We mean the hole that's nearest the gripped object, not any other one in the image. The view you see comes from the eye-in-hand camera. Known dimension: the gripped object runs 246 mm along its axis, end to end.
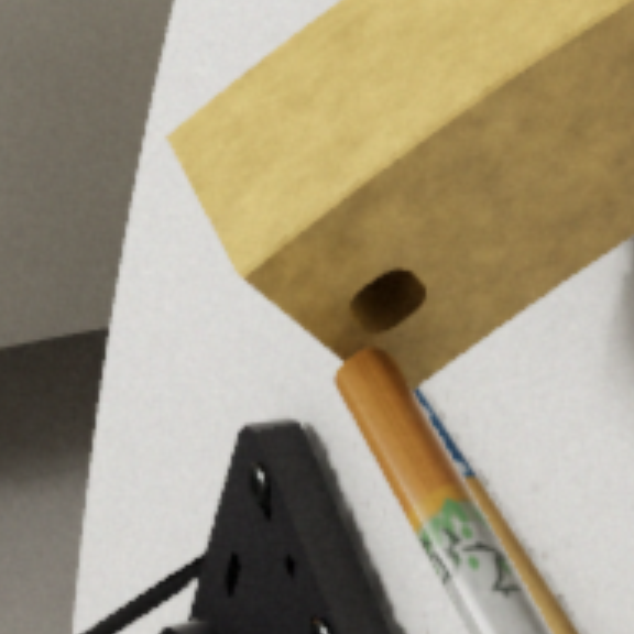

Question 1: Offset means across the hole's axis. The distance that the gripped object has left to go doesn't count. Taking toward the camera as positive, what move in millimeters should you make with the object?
5.0 mm

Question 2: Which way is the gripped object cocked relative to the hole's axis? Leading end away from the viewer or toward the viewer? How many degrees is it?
Toward, 1°

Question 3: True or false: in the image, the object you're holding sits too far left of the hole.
True

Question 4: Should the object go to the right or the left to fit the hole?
It should go to the right.
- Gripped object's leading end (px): [363, 368]
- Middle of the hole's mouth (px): [387, 301]
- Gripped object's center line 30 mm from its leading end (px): [479, 576]
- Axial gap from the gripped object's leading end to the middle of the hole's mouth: 2.2 mm
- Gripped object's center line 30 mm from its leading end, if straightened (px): [480, 574]
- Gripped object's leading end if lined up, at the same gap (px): [395, 314]
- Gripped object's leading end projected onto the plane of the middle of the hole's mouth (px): [355, 355]
